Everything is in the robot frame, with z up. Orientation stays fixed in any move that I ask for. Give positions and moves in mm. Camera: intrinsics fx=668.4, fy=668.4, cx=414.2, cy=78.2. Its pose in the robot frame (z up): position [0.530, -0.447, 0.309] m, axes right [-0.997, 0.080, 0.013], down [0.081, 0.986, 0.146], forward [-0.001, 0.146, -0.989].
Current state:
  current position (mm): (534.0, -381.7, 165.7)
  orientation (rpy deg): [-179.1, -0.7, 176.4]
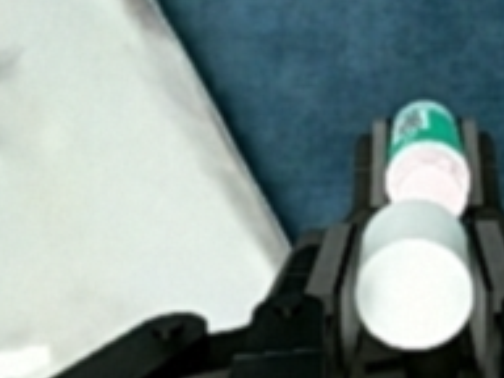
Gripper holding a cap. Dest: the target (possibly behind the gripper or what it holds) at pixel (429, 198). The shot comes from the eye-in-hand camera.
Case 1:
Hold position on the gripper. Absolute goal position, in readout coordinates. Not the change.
(534.0, -381.7, 165.7)

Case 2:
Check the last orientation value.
[-179.1, -0.7, 176.4]
